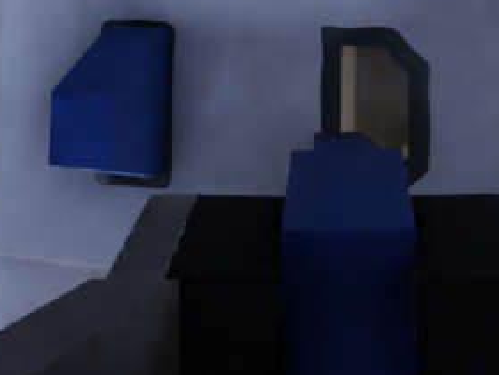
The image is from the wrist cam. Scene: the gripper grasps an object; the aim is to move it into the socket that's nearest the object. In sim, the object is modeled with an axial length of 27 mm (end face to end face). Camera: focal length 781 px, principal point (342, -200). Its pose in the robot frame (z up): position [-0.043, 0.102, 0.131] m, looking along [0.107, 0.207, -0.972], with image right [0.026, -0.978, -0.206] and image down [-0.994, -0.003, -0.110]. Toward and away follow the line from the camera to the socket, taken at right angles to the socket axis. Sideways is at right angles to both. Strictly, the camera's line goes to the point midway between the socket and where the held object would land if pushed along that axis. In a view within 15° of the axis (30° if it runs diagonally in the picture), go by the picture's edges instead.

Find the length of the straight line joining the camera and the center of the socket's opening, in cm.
12.1 cm

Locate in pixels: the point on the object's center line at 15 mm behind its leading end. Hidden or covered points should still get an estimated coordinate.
(349, 270)

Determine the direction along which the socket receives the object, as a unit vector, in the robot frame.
[0.00, 0.00, -1.00]

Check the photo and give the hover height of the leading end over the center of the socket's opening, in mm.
16.0 mm

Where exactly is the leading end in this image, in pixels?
(349, 198)

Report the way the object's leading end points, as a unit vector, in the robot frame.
[0.09, 0.20, -0.98]

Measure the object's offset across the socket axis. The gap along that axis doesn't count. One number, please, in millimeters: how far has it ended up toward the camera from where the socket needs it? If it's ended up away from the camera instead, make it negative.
-5.3 mm

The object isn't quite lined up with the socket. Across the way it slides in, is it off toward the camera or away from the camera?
away

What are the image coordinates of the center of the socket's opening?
(373, 112)

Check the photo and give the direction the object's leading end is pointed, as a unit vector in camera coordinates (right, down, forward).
[0.01, 0.01, 1.00]

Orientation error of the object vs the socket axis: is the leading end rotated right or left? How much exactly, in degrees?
left, 13 degrees

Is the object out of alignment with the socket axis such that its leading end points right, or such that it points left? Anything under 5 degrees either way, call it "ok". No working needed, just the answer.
left
